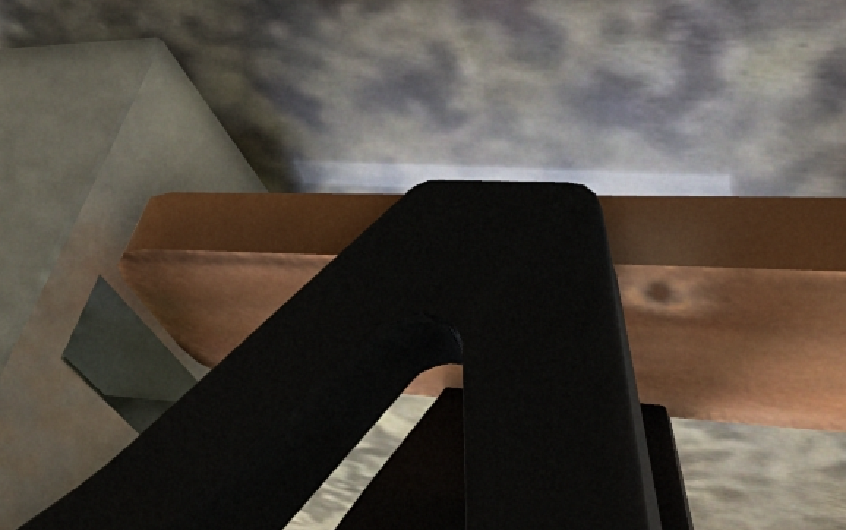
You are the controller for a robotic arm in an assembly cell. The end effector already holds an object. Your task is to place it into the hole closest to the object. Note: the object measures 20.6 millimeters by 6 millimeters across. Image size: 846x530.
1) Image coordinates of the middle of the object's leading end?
[166, 288]
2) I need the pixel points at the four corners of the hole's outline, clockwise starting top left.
[99, 273], [219, 405], [189, 482], [60, 358]
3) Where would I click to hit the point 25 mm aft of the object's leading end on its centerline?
[414, 301]
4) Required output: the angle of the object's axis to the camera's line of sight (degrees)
54
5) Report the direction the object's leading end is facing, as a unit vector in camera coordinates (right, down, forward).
[-0.88, -0.04, 0.48]
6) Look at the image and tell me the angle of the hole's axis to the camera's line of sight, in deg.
53
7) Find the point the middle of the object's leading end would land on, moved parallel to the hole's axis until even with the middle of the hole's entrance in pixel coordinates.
[138, 287]
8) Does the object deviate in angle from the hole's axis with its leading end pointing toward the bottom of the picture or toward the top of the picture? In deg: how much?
1° up
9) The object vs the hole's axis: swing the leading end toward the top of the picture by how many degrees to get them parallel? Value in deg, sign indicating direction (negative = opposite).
-1
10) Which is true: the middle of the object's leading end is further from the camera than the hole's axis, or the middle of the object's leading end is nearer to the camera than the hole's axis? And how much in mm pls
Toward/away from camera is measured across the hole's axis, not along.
2 mm nearer
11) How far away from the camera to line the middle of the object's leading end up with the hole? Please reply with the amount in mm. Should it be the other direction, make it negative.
+2
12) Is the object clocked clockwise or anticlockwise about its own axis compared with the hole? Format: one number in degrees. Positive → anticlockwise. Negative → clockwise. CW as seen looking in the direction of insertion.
-1
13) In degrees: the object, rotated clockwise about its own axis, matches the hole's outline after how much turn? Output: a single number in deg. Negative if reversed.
-1
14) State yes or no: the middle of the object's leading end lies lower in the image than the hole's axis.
No
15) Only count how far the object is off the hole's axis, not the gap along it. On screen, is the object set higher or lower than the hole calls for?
higher
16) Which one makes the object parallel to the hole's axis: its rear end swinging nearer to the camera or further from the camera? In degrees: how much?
0°
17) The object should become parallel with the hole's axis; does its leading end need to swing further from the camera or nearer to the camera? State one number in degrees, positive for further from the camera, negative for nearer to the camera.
0
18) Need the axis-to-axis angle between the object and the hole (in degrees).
1
